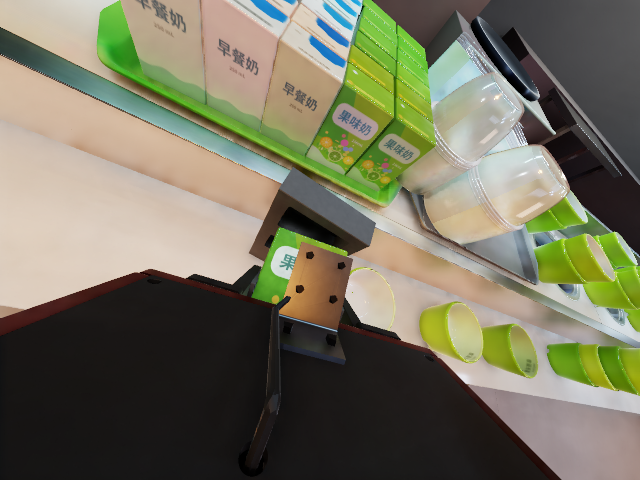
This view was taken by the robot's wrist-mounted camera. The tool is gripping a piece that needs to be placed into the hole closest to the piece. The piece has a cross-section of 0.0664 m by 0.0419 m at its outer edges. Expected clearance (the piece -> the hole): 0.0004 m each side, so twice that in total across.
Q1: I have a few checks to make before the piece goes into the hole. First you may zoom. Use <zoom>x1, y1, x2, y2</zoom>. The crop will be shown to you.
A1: <zoom>240, 180, 380, 320</zoom>
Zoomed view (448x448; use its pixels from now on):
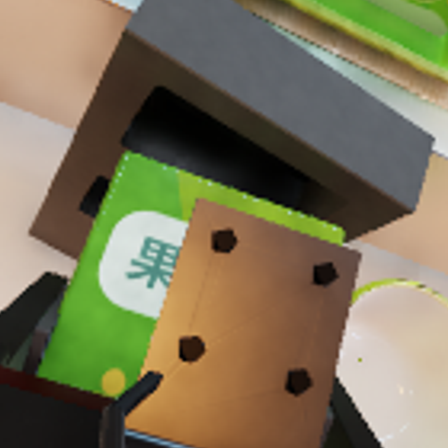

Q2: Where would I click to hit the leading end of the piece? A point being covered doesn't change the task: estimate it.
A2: [221, 217]

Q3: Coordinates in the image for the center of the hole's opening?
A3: [228, 171]

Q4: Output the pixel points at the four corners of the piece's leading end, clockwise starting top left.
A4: [125, 146], [347, 227], [296, 273], [111, 209]

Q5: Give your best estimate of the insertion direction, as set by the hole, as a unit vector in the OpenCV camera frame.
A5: [0.34, -0.80, 0.49]

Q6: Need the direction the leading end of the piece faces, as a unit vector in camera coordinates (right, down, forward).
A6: [0.23, -0.84, 0.49]

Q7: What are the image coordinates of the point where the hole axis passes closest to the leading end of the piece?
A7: [209, 213]

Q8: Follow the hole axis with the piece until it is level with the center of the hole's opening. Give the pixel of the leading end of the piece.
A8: [239, 175]

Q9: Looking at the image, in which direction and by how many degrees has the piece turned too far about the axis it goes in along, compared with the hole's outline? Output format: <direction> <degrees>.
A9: counterclockwise 10

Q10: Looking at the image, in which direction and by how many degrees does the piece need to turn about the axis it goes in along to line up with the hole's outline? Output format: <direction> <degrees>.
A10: clockwise 10

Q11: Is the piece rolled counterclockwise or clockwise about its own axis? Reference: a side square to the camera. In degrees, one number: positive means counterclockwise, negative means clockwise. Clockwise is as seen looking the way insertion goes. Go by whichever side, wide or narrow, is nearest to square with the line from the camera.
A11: -7

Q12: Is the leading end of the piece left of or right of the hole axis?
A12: right

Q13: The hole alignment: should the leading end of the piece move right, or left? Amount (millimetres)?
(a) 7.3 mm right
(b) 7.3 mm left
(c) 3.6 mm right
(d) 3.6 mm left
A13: d
